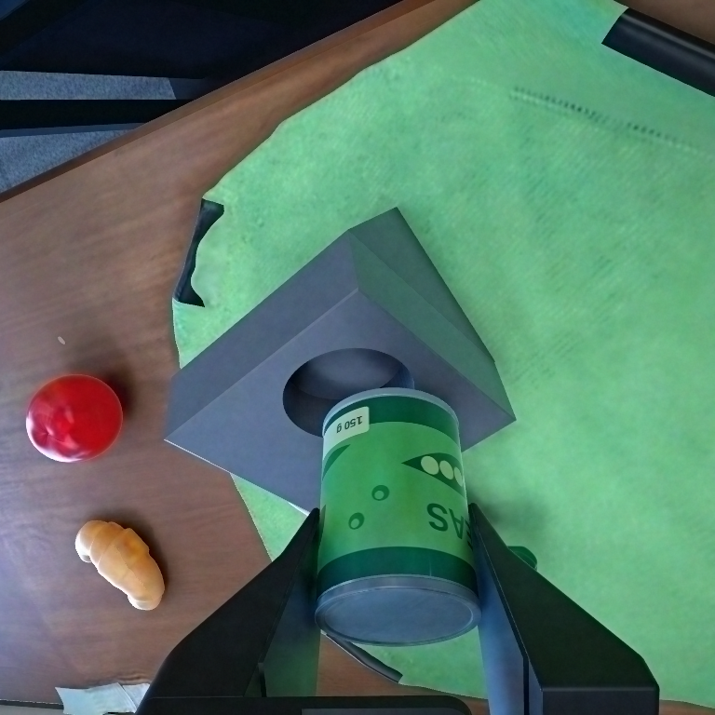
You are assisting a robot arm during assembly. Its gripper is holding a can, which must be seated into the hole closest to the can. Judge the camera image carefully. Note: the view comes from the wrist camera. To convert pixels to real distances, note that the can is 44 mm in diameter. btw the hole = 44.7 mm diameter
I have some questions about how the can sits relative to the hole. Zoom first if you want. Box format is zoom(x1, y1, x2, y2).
zoom(170, 270, 550, 650)
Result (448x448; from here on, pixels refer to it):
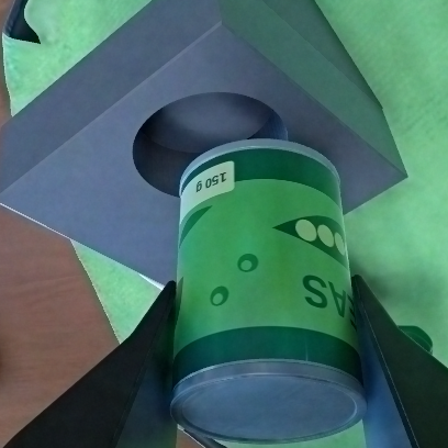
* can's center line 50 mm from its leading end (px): (266, 365)
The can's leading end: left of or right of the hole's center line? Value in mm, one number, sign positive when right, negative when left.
11.7
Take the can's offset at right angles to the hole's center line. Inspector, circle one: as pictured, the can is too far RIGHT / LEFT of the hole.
Right
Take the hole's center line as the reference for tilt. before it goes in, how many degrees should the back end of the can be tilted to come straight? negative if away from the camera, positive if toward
+4°
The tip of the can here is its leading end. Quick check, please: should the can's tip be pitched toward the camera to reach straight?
No
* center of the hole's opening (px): (210, 149)
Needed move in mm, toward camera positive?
3.2 mm
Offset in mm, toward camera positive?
-3.2 mm
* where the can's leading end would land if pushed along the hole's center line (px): (252, 150)
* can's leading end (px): (259, 187)
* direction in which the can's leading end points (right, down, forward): [0.00, -0.75, 0.66]
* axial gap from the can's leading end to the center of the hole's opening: 14.1 mm
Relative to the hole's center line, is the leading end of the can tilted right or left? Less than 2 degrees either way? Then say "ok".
right
